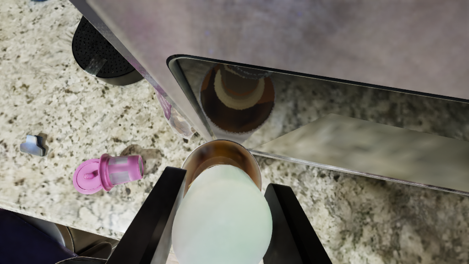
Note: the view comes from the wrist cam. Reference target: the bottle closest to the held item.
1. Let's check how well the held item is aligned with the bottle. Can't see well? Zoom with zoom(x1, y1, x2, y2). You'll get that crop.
zoom(150, 124, 290, 264)
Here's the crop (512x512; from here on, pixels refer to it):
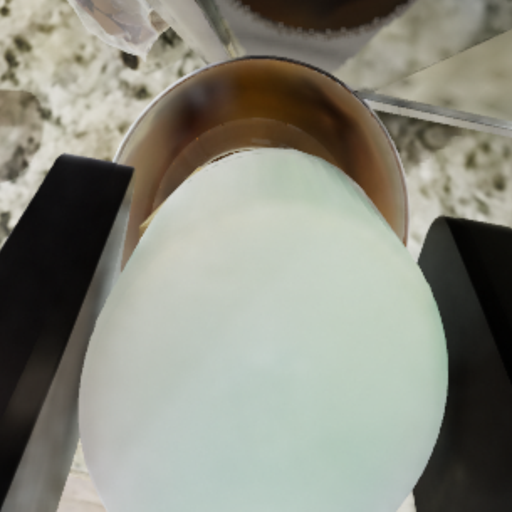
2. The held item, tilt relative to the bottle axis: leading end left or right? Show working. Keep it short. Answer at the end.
Leading end at x=264, y=281
20 mm back along its center line: x=278, y=355
If it were straight, that would be at x=258, y=330
The difference has a component of 20.5 px right
At about 11.63 px/mm, that's 20.5 / 11.63 = 1.8 mm
Its back end leans asin(1.8 / 20) = 5° that way, so its leading end points left
Answer: Left
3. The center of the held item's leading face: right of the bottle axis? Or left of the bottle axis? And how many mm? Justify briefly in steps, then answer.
Leading end at x=264, y=281, bottle at x=237, y=266
Gap along the axis ≈ 3.9 mm
Pushed straight on, it lands at x=265, y=274
Its miss has a component of 28.3 px right
Scale that way ≈ 8.2 px/mm
Offset = 28.3 / 8.2 = 3.5 mm
Answer: 3.5 mm right
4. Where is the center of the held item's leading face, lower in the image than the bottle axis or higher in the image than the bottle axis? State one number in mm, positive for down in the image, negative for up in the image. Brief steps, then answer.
Leading end at x=264, y=281, bottle at x=237, y=266
Gap along the axis ≈ 3.9 mm
Pushed straight on, it lands at x=265, y=274
Its miss has a component of 7.9 px down in the image
Scale that way ≈ 8.57 px/mm
Offset = 7.9 / 8.57 = 0.9 mm
Answer: 0.9
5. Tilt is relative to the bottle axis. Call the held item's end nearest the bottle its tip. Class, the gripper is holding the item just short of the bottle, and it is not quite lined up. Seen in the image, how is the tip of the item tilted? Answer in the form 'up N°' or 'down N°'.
up 6°
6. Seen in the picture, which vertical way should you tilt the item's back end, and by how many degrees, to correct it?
Up, 6°
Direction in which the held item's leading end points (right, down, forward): [-0.13, 0.06, 0.99]
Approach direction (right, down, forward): [-0.04, 0.17, 0.99]
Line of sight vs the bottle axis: 11 deg
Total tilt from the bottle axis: 8 deg
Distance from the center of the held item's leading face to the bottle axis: 3.6 mm
